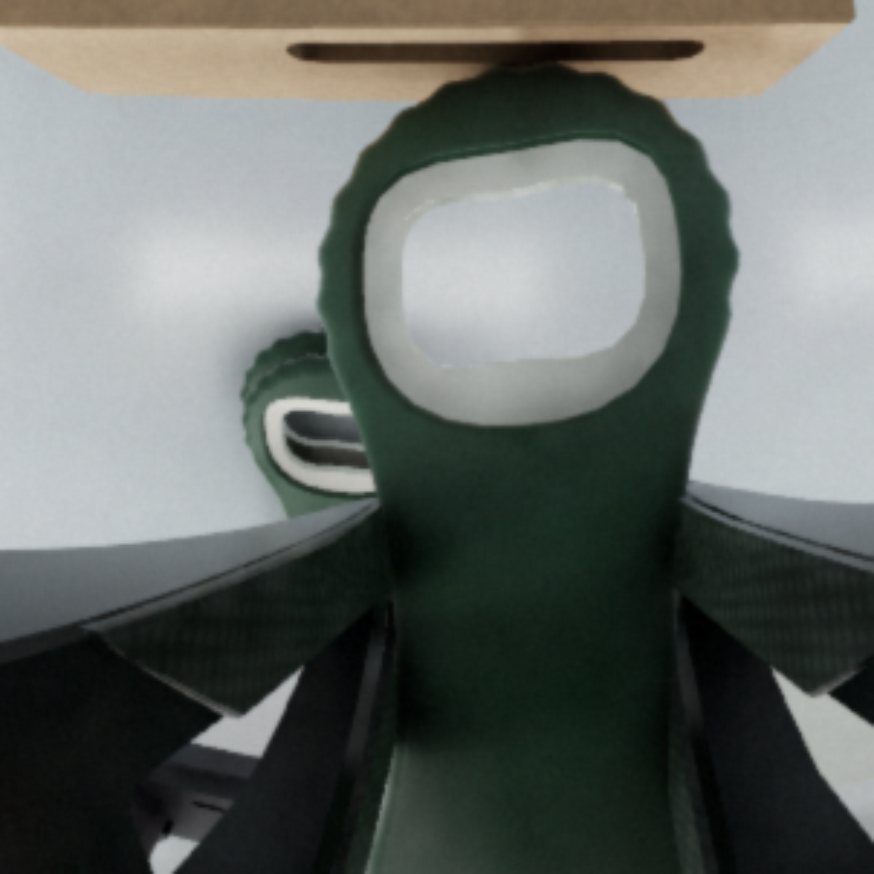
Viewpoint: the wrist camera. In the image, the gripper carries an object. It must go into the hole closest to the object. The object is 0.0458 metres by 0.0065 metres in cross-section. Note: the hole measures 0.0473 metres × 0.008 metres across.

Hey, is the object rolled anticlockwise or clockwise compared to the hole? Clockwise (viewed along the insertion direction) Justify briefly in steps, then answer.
Across its leading end, its midline runs from (438, 82) to (561, 55)
Matched to the hole, that would run from (435, 75) to (562, 63)
So it's rolled about 16° anticlockwise
Final answer: anticlockwise
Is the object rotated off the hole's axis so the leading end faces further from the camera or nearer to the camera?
further
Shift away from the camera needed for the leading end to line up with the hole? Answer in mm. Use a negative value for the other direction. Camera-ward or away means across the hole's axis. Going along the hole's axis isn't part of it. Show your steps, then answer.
Leading end at (499, 69), hole at (496, 52)
Gap along the axis ≈ 0.6 mm
Pushed straight in, it lands at (499, 64)
Its miss has a component of 11.4 px further from the camera
Scale that way ≈ 2.48 px/mm
Offset = 11.4 / 2.48 = 4.6 mm
Final answer: -4.6
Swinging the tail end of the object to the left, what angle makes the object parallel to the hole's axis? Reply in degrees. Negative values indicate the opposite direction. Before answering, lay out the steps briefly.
Leading end at (499, 69)
50 mm back along its center line: (538, 520)
If it were straight, that would be at (489, 504)
The difference has a component of 47.2 px to the right
At about 9.73 px/mm, that's 47.2 / 9.73 = 4.9 mm
Its tail end leans asin(4.9 / 50) = 6° that way, so its leading end points to the left
Final answer: 6
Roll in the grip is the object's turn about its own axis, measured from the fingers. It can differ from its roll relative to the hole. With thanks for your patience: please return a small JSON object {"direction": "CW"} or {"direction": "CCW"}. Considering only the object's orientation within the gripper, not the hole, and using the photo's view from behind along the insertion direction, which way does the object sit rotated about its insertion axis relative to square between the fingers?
{"direction": "CCW"}
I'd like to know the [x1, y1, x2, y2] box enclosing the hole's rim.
[286, 40, 701, 62]
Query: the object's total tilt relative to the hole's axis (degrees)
13
